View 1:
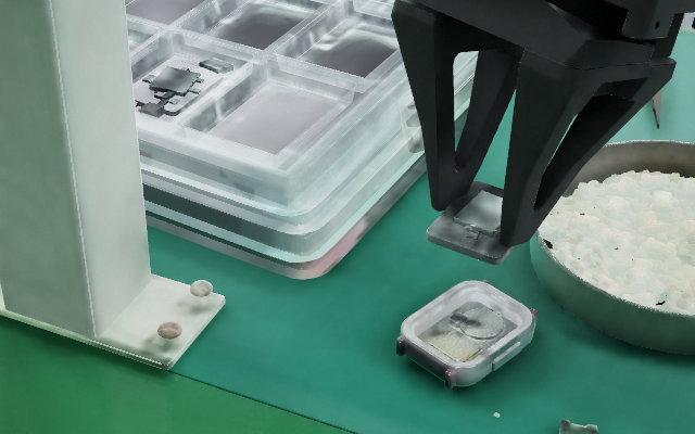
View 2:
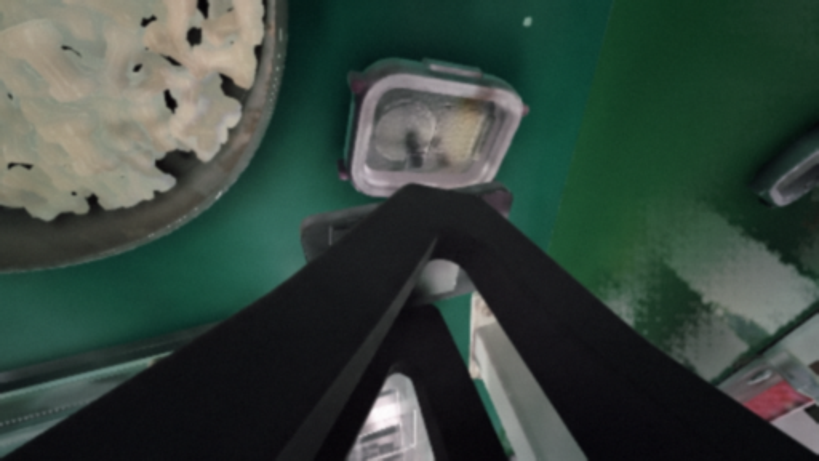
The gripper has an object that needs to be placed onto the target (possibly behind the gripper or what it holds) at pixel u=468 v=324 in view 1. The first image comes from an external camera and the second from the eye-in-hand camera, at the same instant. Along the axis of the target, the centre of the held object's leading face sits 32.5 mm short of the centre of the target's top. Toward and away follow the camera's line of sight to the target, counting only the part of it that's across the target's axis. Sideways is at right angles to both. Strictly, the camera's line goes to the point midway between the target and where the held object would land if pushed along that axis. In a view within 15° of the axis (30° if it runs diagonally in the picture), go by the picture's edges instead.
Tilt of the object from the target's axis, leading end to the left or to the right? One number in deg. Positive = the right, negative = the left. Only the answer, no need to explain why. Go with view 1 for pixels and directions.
0
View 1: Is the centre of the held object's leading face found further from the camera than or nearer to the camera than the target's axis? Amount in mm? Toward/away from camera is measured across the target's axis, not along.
Further, 16.9 mm
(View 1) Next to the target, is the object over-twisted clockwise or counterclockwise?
counterclockwise
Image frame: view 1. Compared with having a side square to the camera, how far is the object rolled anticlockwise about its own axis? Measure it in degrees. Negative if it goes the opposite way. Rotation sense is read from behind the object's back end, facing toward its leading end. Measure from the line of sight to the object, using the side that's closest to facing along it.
-24
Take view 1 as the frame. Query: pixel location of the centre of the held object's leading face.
(484, 224)
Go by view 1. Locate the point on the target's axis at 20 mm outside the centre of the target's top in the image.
(471, 281)
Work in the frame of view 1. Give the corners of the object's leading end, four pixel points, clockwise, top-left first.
(472, 185), (544, 210), (498, 267), (423, 240)
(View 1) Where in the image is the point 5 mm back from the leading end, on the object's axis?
(485, 213)
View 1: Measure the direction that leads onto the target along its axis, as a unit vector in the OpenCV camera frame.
[0.00, 0.81, 0.59]
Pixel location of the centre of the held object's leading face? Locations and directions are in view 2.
(408, 253)
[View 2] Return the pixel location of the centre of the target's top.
(435, 143)
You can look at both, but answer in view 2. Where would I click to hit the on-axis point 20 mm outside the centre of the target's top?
(464, 187)
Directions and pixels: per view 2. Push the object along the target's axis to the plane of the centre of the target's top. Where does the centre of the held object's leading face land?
(375, 165)
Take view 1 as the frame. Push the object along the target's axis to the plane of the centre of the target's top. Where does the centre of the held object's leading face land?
(479, 295)
